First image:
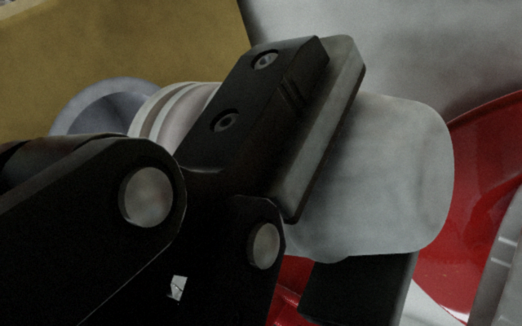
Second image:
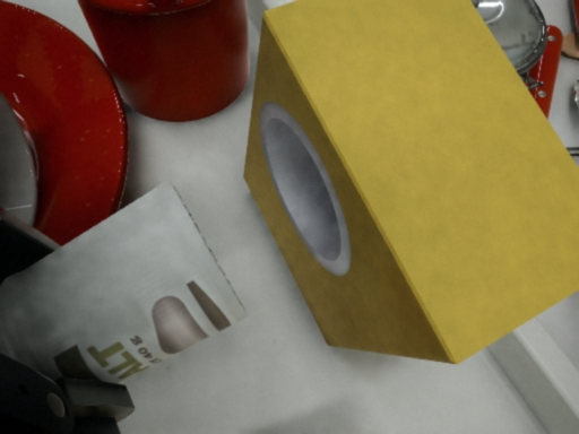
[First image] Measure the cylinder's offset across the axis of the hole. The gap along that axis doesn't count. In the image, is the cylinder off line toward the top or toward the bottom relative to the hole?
Toward the top

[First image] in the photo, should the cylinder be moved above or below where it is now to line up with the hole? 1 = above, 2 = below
2

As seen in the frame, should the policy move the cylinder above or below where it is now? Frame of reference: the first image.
Below

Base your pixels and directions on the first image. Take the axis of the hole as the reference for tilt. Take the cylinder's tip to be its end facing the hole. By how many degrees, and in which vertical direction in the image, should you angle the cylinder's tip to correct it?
6° up

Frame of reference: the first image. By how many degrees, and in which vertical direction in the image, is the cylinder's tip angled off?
6° down
